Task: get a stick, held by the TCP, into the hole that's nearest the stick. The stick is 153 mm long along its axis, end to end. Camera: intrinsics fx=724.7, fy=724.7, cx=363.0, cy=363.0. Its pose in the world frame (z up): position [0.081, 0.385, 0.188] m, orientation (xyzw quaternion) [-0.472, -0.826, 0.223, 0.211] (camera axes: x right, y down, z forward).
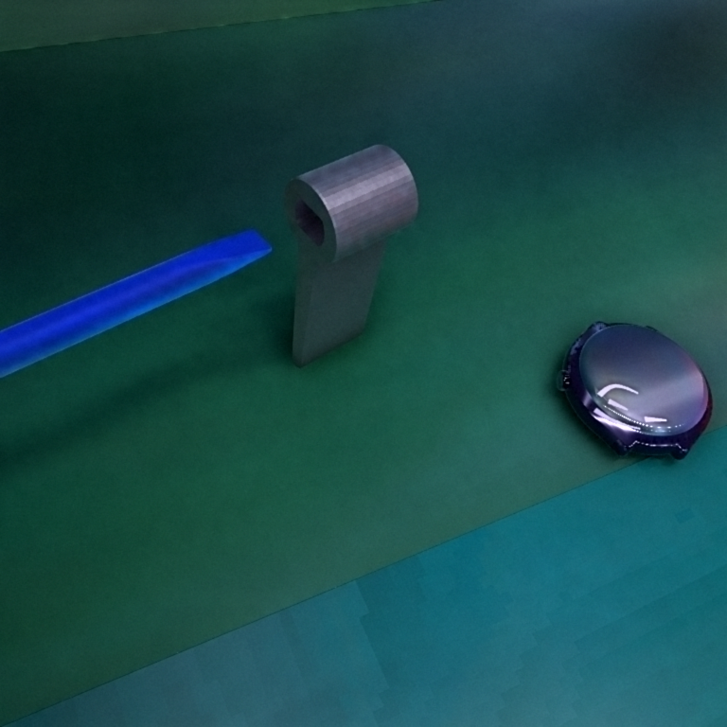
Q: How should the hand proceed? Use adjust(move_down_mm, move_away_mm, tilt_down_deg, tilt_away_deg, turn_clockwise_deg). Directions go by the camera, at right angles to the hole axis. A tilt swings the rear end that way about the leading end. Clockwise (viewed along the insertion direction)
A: adjust(0.7, -0.1, 0, 0, 0)

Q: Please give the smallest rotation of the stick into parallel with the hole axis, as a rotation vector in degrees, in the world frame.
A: [0, 0, 0]

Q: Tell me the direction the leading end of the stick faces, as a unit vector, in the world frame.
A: [-0.92, 0.40, 0.00]

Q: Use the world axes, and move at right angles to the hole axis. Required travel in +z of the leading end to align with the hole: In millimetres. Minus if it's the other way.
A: 0

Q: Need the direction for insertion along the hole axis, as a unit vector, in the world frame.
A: [-0.92, 0.40, 0.00]

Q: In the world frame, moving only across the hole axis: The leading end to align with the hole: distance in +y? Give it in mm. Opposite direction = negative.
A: 1

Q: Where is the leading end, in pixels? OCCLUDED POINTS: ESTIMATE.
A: (263, 239)

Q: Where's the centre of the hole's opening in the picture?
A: (309, 222)

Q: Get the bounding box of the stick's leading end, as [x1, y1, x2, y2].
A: [253, 228, 273, 251]

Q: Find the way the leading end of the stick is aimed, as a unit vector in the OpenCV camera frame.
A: [0.78, -0.44, 0.45]

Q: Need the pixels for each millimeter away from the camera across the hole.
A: 1.9

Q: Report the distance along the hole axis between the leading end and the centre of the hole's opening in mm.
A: 13 mm

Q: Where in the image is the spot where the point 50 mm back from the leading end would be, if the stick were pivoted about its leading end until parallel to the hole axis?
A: (60, 329)
